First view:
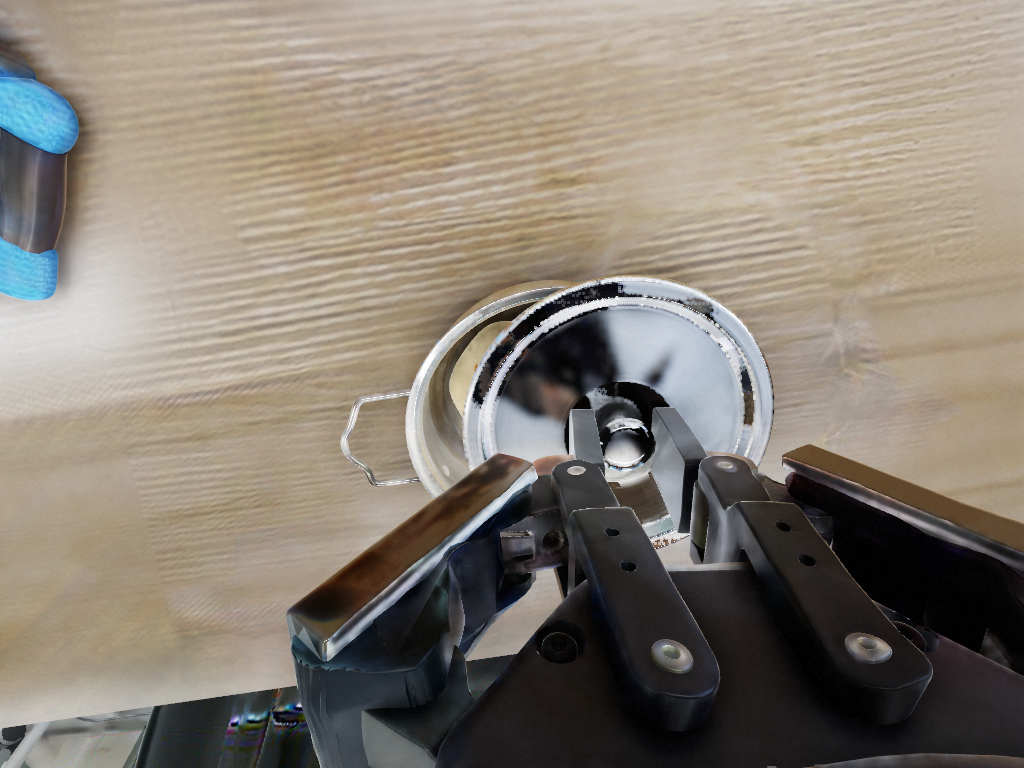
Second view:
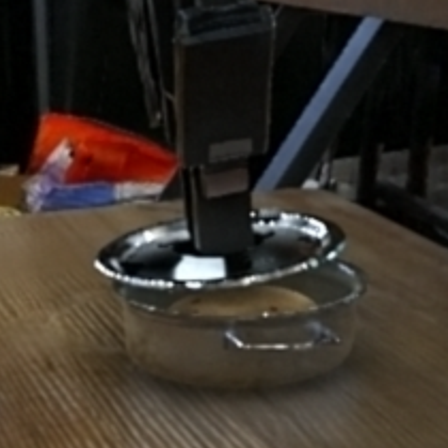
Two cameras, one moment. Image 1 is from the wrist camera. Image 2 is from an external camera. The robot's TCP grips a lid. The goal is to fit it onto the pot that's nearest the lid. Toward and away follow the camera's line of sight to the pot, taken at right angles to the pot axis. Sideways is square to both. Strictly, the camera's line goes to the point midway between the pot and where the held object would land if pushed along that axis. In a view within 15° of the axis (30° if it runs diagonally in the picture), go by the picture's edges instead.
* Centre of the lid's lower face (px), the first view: [616, 427]
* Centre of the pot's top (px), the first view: [555, 430]
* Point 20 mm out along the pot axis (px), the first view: [564, 465]
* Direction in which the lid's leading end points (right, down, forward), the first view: [-0.03, -0.37, 0.93]
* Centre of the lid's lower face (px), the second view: [218, 253]
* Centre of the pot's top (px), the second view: [238, 279]
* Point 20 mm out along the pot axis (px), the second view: [238, 229]
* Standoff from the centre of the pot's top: 6.1 mm
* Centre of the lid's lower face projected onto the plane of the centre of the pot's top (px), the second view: [218, 268]
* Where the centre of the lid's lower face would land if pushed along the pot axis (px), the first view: [612, 417]
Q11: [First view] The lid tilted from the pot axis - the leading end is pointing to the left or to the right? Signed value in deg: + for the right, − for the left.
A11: 0.2
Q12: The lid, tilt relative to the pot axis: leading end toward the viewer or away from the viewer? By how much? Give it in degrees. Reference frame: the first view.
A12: 4.9° away
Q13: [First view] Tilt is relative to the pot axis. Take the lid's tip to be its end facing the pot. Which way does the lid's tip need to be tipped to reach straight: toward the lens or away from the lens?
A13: Toward the lens, by 4.9°.
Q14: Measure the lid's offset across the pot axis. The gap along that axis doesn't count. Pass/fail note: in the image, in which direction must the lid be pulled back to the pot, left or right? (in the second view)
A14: Right
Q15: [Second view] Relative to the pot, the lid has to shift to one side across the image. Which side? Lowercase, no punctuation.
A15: right
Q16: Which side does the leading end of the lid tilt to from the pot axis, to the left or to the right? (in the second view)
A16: Right
